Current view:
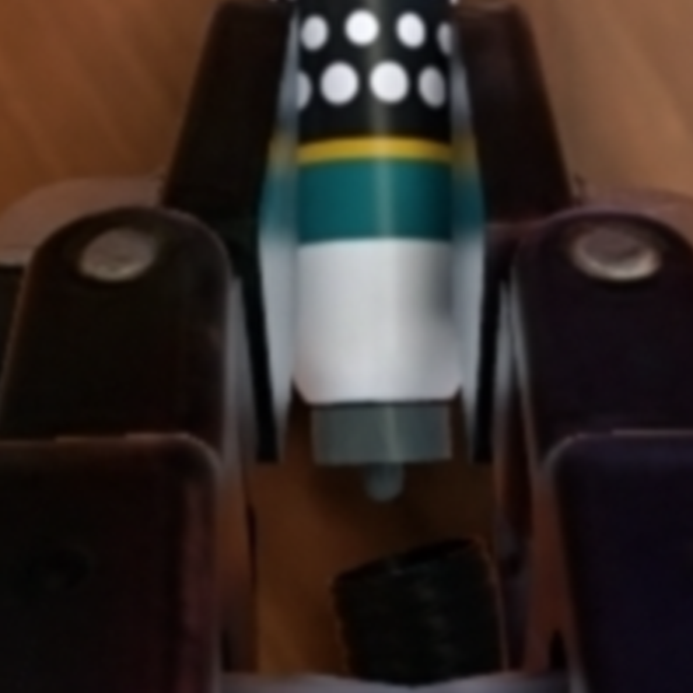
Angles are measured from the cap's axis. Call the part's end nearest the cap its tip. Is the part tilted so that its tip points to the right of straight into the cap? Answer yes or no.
no
